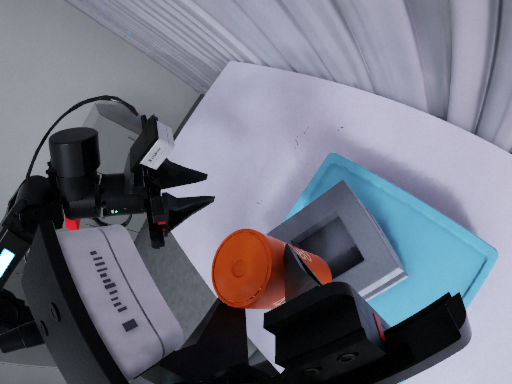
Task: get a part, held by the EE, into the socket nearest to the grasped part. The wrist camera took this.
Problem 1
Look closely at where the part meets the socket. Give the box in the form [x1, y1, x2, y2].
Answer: [220, 164, 440, 384]
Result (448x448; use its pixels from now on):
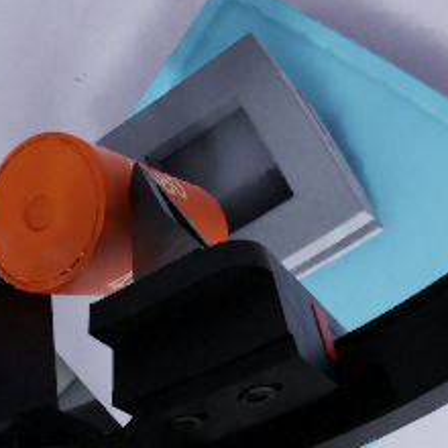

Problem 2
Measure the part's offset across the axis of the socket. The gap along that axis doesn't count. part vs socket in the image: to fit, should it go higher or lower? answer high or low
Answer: high

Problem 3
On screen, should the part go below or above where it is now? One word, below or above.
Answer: above

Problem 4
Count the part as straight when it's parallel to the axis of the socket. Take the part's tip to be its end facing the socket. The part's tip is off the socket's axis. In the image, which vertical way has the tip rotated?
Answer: Down

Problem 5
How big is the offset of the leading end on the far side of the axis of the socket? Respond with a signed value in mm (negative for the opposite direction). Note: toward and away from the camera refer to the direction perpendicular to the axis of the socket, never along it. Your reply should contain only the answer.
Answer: 7

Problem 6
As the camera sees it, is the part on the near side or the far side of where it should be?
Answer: the far side

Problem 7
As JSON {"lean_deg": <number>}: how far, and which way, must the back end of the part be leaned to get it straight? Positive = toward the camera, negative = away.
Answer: {"lean_deg": 4}

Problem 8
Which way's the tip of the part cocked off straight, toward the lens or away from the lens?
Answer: Toward

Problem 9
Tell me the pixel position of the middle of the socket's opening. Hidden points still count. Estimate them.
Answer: (214, 175)

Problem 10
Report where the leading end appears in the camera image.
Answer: (174, 240)

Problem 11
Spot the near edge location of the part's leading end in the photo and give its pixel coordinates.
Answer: (227, 250)

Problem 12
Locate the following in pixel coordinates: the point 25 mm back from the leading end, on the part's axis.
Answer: (142, 233)

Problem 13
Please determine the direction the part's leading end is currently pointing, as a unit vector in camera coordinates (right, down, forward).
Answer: [0.62, 0.37, 0.69]

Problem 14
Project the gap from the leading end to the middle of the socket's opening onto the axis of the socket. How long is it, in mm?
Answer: 11 mm

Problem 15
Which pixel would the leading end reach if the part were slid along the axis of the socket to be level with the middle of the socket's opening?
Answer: (185, 240)
